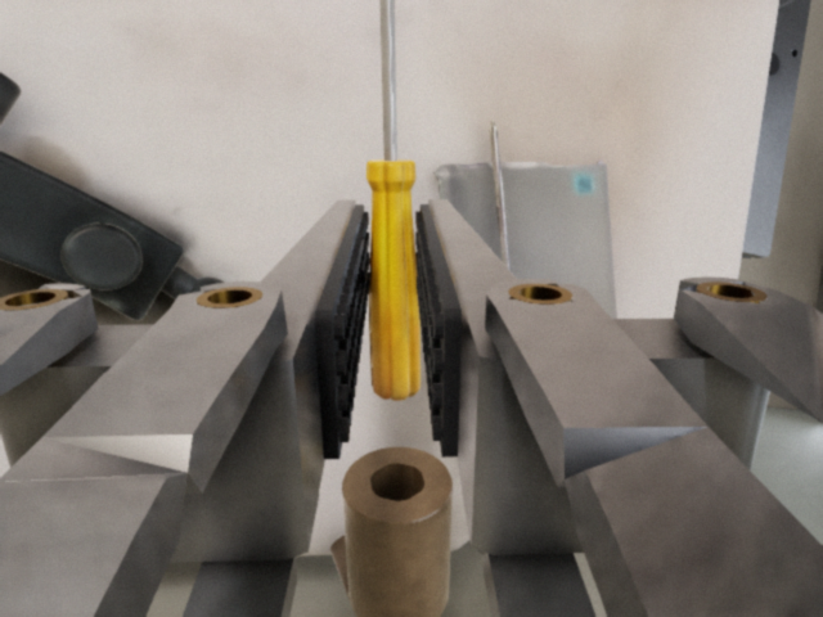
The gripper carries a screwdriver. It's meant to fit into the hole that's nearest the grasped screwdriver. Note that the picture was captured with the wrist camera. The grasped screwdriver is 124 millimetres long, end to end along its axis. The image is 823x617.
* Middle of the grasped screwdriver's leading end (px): (396, 392)
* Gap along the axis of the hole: 28.8 mm
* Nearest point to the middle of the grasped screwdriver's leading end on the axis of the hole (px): (396, 393)
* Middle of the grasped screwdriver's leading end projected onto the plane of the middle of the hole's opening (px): (397, 480)
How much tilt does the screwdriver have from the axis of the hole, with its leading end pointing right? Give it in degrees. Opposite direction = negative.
1
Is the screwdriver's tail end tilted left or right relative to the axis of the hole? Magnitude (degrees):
1 deg left
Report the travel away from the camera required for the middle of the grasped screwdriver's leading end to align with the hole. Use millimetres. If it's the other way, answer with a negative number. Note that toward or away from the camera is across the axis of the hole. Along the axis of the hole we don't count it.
-0.2
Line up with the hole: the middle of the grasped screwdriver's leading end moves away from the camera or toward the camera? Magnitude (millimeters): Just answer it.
0.2 mm toward
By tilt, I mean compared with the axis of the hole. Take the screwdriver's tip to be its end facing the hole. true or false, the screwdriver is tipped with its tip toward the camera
true
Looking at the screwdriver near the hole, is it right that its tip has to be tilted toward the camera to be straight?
No
